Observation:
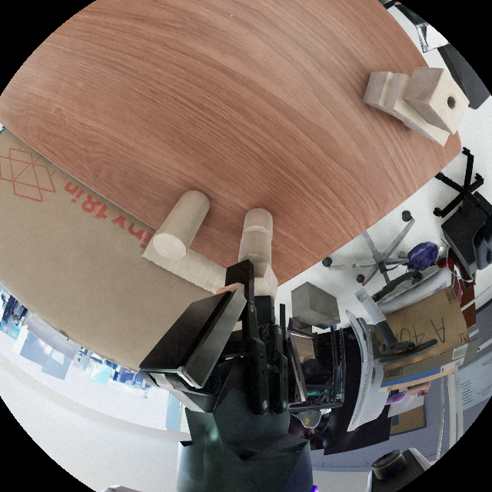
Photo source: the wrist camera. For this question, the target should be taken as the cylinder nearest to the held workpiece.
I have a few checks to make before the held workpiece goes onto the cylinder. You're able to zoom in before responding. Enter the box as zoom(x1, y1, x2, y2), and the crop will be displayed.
zoom(200, 220, 300, 320)
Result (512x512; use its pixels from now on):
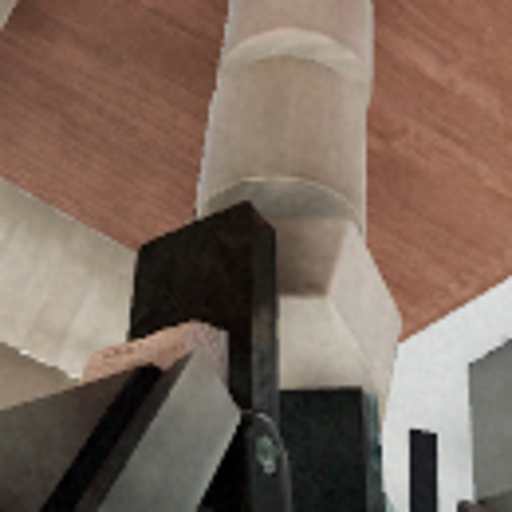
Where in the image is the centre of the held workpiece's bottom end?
[296, 270]
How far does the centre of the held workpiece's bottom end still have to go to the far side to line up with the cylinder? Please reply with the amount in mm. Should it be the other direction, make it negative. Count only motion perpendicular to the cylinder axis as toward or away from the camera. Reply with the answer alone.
-0.6
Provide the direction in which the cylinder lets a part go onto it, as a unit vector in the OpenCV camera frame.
[0.08, -0.69, 0.72]
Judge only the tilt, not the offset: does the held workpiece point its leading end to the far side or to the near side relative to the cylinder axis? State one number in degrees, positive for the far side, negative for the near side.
-7
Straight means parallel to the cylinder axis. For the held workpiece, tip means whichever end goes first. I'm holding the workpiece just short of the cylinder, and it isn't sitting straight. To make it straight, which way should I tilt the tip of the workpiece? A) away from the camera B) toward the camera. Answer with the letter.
A
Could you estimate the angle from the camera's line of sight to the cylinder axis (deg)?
50°
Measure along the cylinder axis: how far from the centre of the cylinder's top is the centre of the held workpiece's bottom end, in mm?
6.2 mm
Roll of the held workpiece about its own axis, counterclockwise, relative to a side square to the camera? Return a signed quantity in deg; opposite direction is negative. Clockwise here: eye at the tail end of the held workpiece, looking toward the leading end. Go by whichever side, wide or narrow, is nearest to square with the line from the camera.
29
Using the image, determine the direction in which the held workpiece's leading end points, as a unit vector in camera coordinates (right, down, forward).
[0.29, -0.75, 0.60]
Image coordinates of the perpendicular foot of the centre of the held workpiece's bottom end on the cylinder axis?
[276, 267]
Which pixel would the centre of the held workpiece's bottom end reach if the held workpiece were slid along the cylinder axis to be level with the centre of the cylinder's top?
[298, 241]
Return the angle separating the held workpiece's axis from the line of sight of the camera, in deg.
60°
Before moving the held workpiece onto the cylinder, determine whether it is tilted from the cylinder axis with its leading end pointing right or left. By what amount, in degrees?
Right, 12°
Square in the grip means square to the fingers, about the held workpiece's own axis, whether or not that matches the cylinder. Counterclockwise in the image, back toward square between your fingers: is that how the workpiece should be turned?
Yes
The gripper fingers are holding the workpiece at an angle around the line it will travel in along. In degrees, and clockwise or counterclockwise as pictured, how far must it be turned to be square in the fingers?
10 degrees, counterclockwise
